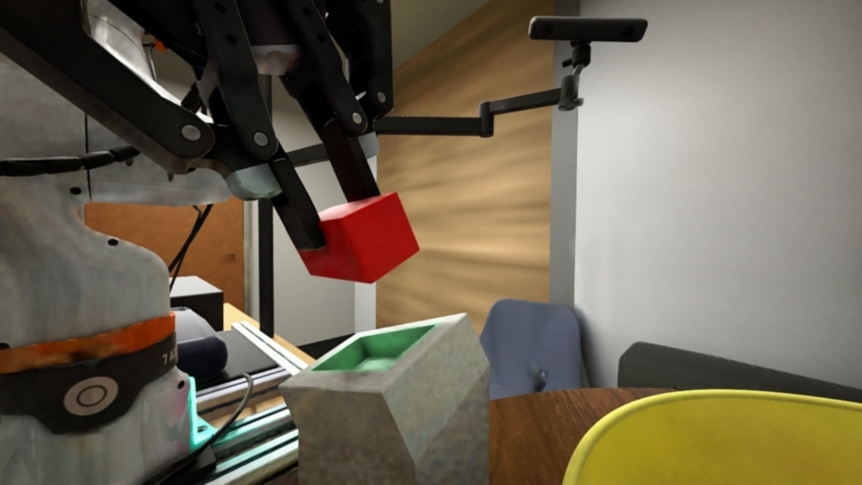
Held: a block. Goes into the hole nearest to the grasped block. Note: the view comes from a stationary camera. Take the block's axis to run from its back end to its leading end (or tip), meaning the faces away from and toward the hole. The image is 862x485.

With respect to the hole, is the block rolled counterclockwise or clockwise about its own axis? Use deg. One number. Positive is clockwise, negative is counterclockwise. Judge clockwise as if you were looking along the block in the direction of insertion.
9

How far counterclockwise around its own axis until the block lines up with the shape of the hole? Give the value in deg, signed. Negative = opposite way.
9

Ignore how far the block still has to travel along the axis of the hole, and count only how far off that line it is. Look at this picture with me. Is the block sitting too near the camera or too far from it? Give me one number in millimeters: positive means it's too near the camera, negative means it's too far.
-7.3 mm

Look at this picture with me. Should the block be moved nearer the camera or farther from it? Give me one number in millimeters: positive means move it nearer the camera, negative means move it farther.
+7.3 mm

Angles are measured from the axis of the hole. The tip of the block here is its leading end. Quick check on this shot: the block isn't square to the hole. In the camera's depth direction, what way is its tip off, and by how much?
Away from the camera, 17°

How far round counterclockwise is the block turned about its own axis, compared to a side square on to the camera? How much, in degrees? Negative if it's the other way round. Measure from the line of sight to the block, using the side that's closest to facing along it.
27

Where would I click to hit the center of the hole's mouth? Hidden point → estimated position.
(369, 348)

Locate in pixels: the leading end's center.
(361, 264)

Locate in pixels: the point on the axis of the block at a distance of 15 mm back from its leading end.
(348, 236)

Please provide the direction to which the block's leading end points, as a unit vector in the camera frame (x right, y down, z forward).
[0.34, 0.89, 0.30]

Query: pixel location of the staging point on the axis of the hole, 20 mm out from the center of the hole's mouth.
(351, 309)

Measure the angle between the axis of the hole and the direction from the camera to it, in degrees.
76

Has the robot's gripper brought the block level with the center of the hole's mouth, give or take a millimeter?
No

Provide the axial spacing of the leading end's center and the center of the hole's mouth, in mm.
36.7

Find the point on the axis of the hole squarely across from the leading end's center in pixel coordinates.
(335, 275)

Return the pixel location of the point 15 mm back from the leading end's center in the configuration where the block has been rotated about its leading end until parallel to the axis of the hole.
(348, 236)

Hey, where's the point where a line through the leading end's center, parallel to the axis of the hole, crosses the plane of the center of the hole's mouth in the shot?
(392, 332)
